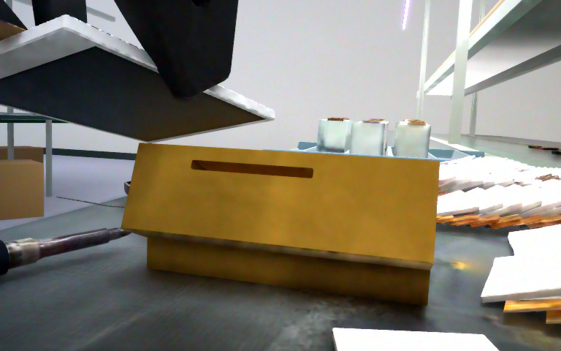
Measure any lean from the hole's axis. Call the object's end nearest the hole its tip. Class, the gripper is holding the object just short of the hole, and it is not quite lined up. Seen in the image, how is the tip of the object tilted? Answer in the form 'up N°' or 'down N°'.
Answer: up 5°
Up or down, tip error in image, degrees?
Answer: Up 5°
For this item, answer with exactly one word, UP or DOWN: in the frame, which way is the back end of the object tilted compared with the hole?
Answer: DOWN
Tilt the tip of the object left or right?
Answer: Left
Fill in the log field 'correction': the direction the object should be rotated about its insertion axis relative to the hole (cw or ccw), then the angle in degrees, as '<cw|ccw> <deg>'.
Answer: cw 7
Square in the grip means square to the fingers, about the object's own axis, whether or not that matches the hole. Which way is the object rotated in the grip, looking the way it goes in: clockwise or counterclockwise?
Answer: counterclockwise
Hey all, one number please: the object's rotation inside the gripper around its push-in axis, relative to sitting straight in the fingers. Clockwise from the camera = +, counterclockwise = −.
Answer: -8°
